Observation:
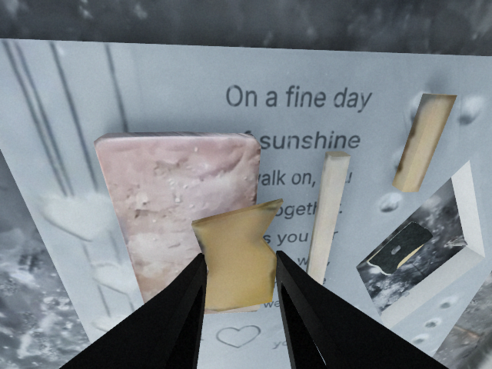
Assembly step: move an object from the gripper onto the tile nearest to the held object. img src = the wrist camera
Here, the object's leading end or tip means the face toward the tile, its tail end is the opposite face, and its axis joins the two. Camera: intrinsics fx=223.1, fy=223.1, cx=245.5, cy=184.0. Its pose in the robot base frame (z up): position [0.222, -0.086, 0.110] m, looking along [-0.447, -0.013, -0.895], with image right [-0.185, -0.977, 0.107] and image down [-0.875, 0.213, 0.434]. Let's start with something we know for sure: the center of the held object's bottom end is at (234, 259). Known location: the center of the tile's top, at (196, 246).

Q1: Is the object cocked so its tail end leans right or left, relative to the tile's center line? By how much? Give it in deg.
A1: left, 4 degrees
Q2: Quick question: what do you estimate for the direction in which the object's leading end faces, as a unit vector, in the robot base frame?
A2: [-0.01, -0.07, -1.00]
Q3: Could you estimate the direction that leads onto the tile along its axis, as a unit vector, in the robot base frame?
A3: [0.00, 0.00, -1.00]
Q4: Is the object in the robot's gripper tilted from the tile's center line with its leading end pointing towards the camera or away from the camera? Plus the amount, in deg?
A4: towards, 1 degree
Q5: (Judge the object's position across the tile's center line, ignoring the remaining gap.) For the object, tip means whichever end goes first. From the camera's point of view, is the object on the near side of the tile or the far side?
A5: The far side.
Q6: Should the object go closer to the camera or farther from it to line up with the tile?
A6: Closer
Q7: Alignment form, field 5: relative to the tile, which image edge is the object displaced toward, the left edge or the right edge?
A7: Right edge
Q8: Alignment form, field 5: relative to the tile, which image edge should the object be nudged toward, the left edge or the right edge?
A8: Left edge
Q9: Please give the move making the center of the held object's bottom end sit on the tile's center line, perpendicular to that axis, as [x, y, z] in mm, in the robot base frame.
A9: [9.1, 17.5, 0.0]
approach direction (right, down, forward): [-0.11, -0.43, 0.89]
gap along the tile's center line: 6 mm
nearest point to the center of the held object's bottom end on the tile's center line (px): (194, 254)
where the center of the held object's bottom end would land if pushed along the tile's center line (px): (233, 251)
